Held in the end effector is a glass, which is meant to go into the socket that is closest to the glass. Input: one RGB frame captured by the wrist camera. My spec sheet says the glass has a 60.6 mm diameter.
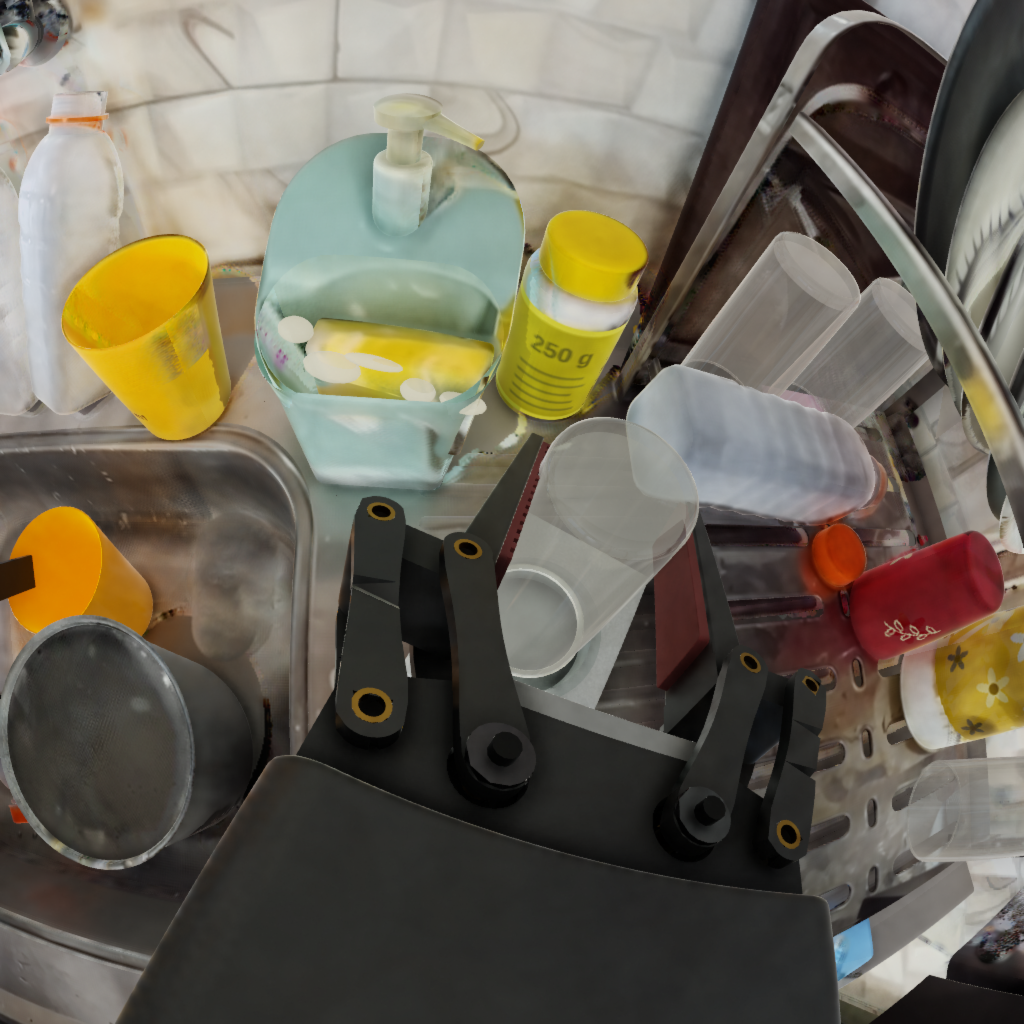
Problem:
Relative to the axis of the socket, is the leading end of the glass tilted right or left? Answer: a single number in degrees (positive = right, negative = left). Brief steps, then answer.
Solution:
Leading end at (525, 620)
50 mm back along its center line: (554, 582)
If it were straight, that would be at (551, 594)
The difference has a component of 2.8 px right
At about 2.32 px/mm, that's 2.8 / 2.32 = 1.2 mm
Its rear end leans asin(1.2 / 50) = 1° that way, so its leading end points left
=> -1
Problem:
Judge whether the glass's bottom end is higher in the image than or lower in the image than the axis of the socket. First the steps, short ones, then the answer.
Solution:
Leading end at (525, 620), socket at (530, 627)
Gap along the axis ≈ 4.9 mm
Pushed straight in, it lands at (523, 622)
Its miss has a component of 5.7 px up in the image
Scale that way ≈ 1.9 px/mm
Offset = 5.7 / 1.9 = 3.0 mm
=> higher
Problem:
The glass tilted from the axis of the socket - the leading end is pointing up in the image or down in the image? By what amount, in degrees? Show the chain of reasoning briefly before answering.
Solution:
Leading end at (525, 620)
50 mm back along its center line: (554, 582)
If it were straight, that would be at (551, 594)
The difference has a component of 12.6 px up in the image
At about 2.3 px/mm, that's 12.6 / 2.3 = 5.5 mm
Its rear end leans asin(5.5 / 50) = 6° that way, so its leading end points down in the image
=> down, 6 deg
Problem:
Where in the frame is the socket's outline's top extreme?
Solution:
(529, 567)
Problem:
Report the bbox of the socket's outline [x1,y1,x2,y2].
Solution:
[466, 567, 591, 691]
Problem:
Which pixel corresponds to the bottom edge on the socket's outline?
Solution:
(531, 691)
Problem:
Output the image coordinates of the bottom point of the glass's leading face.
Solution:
(527, 678)
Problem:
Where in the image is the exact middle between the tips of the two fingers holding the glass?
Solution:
(604, 496)
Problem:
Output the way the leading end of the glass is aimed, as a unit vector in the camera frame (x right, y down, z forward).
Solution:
[-0.21, 0.50, 0.84]
